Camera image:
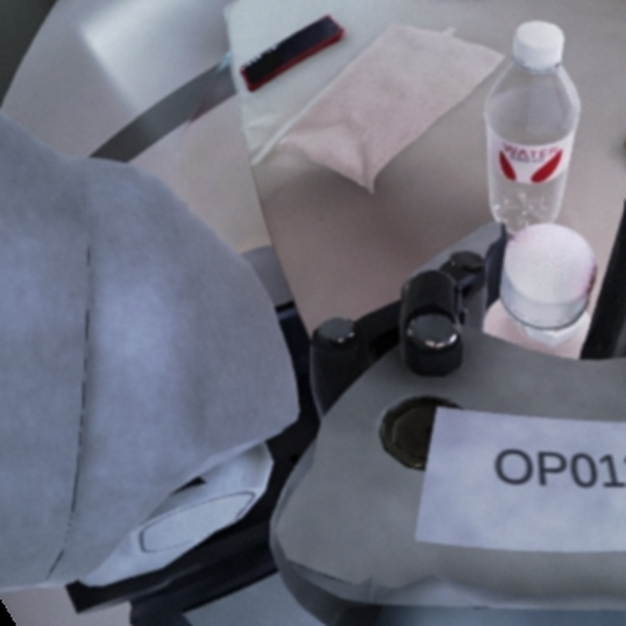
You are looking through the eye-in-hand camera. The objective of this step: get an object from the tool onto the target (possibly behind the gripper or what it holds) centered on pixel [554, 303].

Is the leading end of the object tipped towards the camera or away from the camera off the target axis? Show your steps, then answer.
Leading end at (544, 289)
10 mm back along its center line: (548, 275)
If it were straight, that would be at (547, 279)
The difference has a component of 3.8 px away from the camera
At about 2.72 px/mm, that's 3.8 / 2.72 = 1.4 mm
Its rear end leans asin(1.4 / 10) = 8° that way, so its leading end points towards the camera
Answer: Towards
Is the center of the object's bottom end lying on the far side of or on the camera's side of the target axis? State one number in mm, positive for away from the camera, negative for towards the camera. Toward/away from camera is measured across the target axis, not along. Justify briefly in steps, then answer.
Leading end at (544, 289), target at (554, 303)
Gap along the axis ≈ 18.7 mm
Pushed straight on, it lands at (539, 305)
Its miss has a component of 6.3 px towards the camera
Scale that way ≈ 2.35 px/mm
Offset = 6.3 / 2.35 = 2.7 mm
Answer: -2.7
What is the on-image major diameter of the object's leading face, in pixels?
92 px
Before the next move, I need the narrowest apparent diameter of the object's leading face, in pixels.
80 px
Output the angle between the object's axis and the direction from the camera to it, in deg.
29 deg
